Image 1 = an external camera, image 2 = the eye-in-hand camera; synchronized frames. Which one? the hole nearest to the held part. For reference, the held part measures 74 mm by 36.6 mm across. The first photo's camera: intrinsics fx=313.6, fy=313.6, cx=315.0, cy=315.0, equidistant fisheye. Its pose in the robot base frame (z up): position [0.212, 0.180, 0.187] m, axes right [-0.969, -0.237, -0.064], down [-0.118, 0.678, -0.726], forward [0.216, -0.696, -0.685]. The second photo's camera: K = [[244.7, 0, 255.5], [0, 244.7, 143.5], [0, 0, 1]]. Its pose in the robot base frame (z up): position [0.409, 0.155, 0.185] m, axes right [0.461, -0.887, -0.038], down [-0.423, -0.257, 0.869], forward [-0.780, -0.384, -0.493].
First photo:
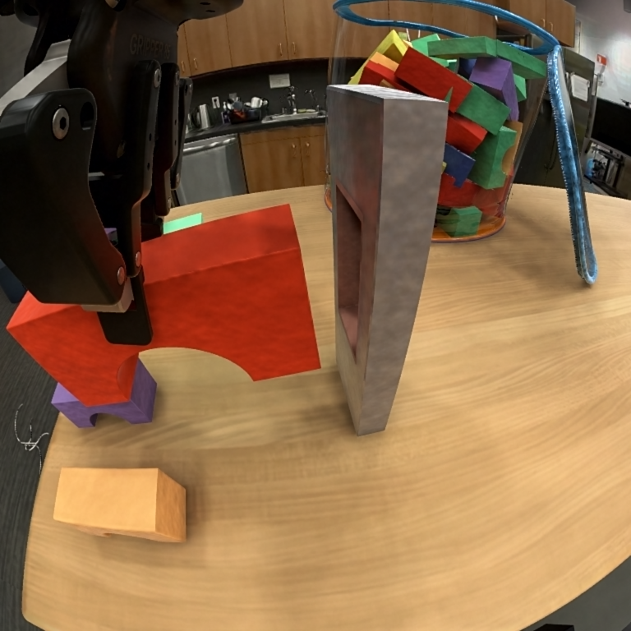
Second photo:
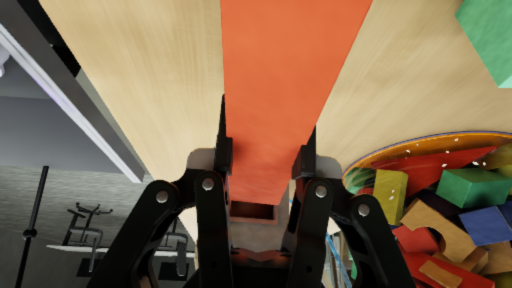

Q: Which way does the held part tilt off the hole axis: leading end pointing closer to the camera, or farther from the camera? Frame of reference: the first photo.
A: closer
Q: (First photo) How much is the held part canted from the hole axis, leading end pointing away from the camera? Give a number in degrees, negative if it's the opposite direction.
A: -2
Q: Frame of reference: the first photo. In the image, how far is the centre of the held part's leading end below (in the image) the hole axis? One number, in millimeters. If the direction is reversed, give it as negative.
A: 4
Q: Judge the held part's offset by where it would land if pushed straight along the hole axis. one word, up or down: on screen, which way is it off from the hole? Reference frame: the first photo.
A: down
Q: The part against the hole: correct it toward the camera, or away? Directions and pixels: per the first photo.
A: toward the camera
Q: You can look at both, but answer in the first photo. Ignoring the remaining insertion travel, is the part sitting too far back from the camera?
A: Yes.
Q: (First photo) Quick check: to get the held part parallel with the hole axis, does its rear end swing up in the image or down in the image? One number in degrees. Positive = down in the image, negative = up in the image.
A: -2
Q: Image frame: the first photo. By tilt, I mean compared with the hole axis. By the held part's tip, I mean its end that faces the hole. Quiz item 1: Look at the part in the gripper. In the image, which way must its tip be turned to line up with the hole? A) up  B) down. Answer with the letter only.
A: B
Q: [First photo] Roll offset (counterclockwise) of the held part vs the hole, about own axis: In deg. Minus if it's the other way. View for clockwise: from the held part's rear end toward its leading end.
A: -1
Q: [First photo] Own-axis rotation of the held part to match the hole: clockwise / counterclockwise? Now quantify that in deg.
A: counterclockwise, 1°
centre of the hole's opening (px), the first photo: x=347, y=276
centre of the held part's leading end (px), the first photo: x=306, y=291
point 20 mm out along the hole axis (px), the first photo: x=303, y=283
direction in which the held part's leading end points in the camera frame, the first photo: [0.98, -0.20, 0.04]
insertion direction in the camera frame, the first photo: [0.98, -0.17, 0.08]
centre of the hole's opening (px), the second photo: x=255, y=174
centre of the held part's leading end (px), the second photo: x=257, y=158
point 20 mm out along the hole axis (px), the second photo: x=256, y=165
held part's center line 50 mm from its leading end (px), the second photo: x=264, y=121
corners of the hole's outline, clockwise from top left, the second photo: x=238, y=136, x=277, y=139, x=275, y=220, x=228, y=216
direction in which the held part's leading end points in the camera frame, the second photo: [-0.08, 0.54, 0.84]
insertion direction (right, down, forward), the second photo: [-0.06, 0.49, 0.87]
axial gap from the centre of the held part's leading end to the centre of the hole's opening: 19 mm
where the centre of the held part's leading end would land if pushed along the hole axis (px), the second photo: x=256, y=168
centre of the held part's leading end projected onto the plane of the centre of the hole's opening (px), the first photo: x=346, y=285
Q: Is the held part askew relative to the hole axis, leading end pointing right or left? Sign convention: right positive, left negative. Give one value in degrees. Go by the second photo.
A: 0
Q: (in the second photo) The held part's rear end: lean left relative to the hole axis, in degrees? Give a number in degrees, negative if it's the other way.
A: 0
